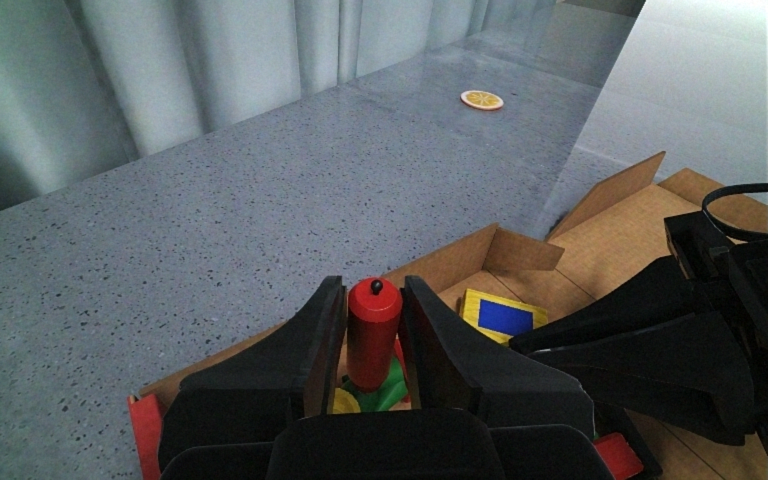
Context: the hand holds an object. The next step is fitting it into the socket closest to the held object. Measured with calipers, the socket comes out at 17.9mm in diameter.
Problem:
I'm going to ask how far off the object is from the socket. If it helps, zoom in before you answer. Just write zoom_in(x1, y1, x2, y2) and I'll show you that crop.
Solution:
zoom_in(300, 290, 490, 480)
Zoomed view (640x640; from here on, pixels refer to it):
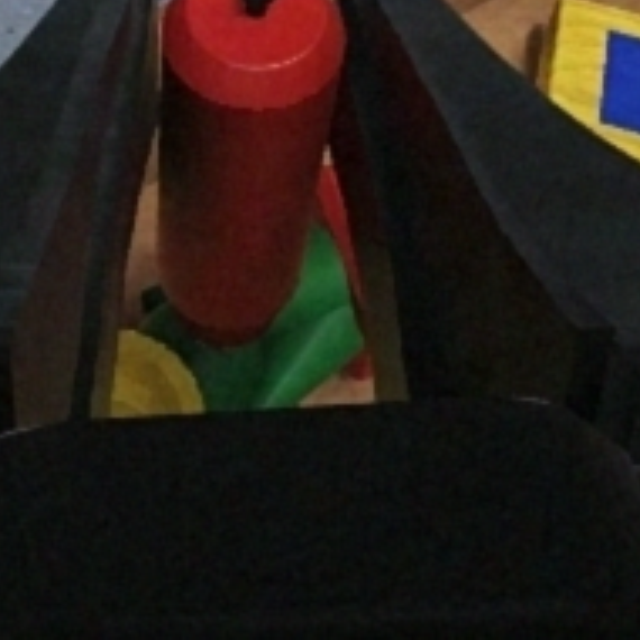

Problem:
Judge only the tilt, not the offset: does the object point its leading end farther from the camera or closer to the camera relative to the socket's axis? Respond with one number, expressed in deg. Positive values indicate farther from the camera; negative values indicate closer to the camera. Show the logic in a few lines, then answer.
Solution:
Leading end at [224, 302]
50 mm back along its center line: [253, 31]
If it were straight, that would be at [256, 34]
The difference has a component of 2.6 px farther from the camera
At about 9.29 px/mm, that's 2.6 / 9.29 = 0.3 mm
Its upper end leans asin(0.3 / 50) = 0° that way
=> 0

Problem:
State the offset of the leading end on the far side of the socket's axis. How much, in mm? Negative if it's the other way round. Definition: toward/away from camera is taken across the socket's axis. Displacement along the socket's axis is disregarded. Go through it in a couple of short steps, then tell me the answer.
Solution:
Leading end at [224, 302], socket at [103, 426]
Gap along the axis ≈ 16.0 mm
Pushed straight in, it lands at [217, 363]
Its miss has a component of 64.9 px farther from the camera
Scale that way ≈ 8.46 px/mm
Offset = 64.9 / 8.46 = 7.7 mm
=> 7.7

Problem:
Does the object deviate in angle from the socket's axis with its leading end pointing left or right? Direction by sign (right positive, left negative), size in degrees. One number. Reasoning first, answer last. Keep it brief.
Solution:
Leading end at [224, 302]
50 mm back along its center line: [253, 31]
If it were straight, that would be at [256, 34]
The difference has a component of 2.5 px left
At about 11.52 px/mm, that's 2.5 / 11.52 = 0.2 mm
Its upper end leans asin(0.2 / 50) = 0° that way
=> 0

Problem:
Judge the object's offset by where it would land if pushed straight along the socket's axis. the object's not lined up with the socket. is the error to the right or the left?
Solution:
to the right

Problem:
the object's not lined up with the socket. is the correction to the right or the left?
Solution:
to the left
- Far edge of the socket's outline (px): [110, 347]
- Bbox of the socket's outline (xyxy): [23, 348, 182, 512]
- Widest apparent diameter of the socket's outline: 168 px
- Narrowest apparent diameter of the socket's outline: 154 px
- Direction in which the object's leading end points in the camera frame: [-0.08, 0.73, 0.68]
